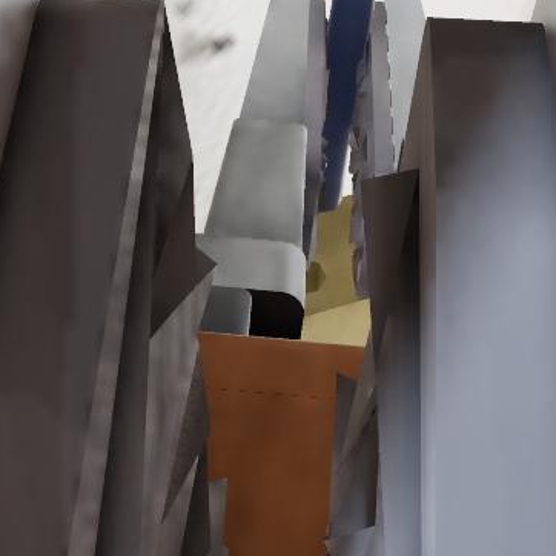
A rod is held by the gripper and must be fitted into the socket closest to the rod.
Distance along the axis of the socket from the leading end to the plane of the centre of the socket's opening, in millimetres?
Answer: 9.4 mm
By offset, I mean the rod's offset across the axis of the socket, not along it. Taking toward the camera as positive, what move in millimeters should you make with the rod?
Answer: 4.0 mm
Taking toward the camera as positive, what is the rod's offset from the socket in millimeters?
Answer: -4.0 mm
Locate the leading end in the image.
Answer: (321, 198)
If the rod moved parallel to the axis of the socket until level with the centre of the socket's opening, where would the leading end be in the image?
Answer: (318, 253)
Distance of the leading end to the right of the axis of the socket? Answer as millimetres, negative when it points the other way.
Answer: 2.2
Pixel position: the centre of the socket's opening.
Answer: (300, 276)
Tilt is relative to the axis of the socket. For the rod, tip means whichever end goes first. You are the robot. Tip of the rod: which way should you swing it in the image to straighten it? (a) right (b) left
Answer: a
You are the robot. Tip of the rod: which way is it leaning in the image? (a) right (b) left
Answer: b
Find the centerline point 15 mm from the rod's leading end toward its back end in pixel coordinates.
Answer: (336, 104)
